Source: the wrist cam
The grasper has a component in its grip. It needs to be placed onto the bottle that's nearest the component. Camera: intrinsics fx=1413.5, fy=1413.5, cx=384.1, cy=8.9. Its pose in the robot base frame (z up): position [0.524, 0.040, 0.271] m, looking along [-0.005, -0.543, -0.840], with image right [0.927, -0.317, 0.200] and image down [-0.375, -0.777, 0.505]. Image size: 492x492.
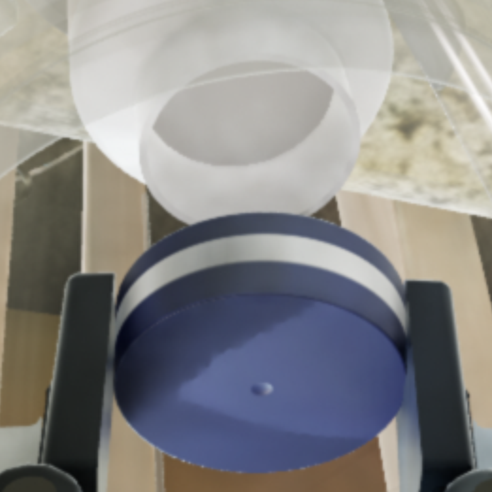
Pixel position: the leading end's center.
(262, 309)
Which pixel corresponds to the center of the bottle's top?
(251, 147)
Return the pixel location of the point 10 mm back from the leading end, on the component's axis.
(262, 368)
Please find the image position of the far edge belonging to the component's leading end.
(282, 396)
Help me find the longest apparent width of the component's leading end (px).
290
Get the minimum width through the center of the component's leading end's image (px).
187
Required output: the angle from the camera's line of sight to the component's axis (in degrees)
51
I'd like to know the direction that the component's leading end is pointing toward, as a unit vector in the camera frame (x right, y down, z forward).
[-0.06, -0.62, 0.78]
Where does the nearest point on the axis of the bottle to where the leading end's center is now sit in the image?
(265, 213)
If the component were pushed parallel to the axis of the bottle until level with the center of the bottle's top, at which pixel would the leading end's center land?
(249, 240)
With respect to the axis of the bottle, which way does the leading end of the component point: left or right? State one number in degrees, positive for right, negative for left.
9
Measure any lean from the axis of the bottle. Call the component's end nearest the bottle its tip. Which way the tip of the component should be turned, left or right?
It should be turned to the left.
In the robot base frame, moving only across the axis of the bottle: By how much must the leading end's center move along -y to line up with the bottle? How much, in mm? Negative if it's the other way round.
-15.6
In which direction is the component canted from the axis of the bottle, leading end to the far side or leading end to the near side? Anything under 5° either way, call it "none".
near side
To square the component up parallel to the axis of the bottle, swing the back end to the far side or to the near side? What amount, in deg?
7° to the near side
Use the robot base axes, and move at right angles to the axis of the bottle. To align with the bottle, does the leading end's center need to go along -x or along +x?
+x
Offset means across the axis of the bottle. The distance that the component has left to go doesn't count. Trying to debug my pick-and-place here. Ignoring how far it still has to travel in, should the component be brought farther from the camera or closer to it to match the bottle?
Closer
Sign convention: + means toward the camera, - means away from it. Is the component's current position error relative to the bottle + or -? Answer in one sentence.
The error is -.
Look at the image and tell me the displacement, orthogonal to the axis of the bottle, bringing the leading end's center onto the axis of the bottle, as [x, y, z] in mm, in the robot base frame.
[6.5, 15.6, 0.0]
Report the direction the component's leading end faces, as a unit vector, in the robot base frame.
[0.17, 0.08, -0.98]
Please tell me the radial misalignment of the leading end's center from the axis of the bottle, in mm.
16.9
